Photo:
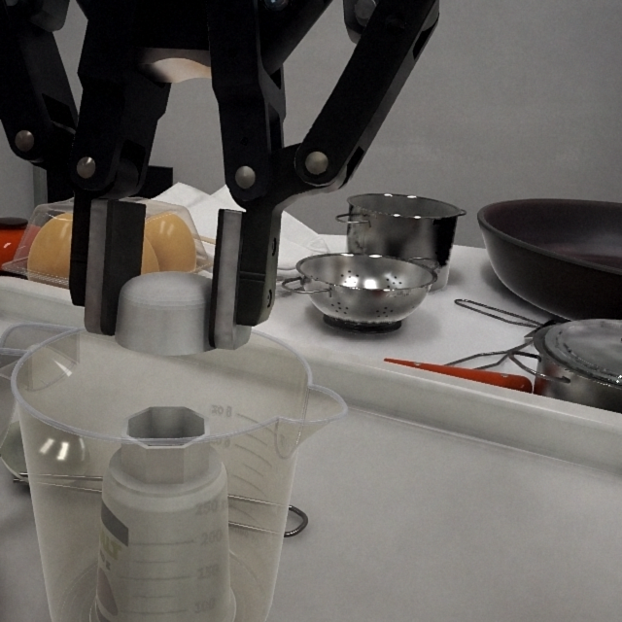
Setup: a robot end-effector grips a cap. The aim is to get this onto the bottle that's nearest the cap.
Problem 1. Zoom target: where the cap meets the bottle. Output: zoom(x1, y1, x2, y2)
zoom(40, 230, 310, 500)
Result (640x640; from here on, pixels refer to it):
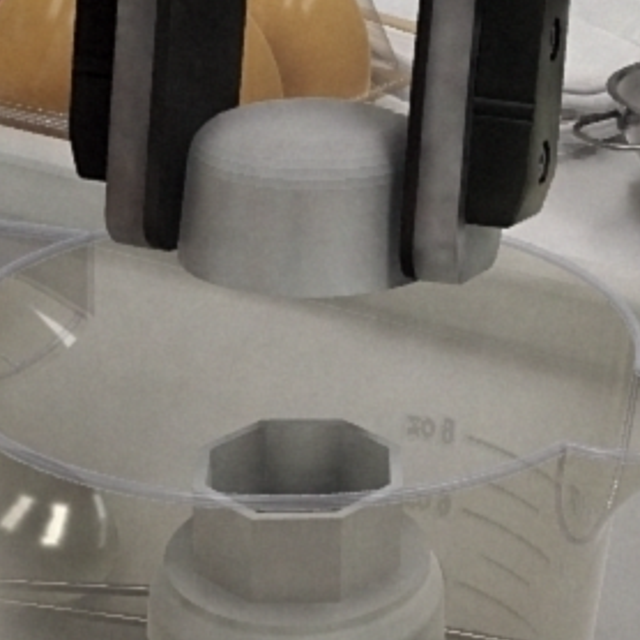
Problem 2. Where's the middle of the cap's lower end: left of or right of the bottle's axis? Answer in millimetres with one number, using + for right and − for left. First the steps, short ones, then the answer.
Bottom at (315, 250), bottle at (300, 466)
Gap along the axis ≈ 25.3 mm
Pushed straight on, it lands at (312, 438)
Its miss has a component of 11.7 px right
Scale that way ≈ 8.25 px/mm
Offset = 11.7 / 8.25 = 1.4 mm
Answer: +1.4
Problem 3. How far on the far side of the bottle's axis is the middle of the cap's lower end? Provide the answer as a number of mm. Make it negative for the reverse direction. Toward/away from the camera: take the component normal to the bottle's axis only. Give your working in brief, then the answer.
Bottom at (315, 250), bottle at (300, 466)
Gap along the axis ≈ 25.3 mm
Pushed straight on, it lands at (312, 438)
Its miss has a component of 27.2 px farther from the camera
Scale that way ≈ 3.9 px/mm
Offset = 27.2 / 3.9 = 7.0 mm
Answer: +7.0
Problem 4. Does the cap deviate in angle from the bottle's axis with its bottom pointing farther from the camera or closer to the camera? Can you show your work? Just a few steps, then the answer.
Bottom at (315, 250)
10 mm back along its center line: (315, 170)
If it were straight, that would be at (316, 172)
The difference has a component of 1.5 px farther from the camera
At about 2.79 px/mm, that's 1.5 / 2.79 = 0.5 mm
Its top leans asin(0.5 / 10) = 3° that way, so its bottom points closer to the camera
Answer: closer
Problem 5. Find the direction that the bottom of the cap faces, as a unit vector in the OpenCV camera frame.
[-0.05, 0.96, 0.29]
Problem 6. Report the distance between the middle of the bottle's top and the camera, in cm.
21.6 cm
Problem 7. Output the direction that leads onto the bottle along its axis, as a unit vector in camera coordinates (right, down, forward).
[-0.08, 0.94, 0.33]
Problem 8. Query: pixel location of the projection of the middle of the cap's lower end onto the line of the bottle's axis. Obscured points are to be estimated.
(302, 273)
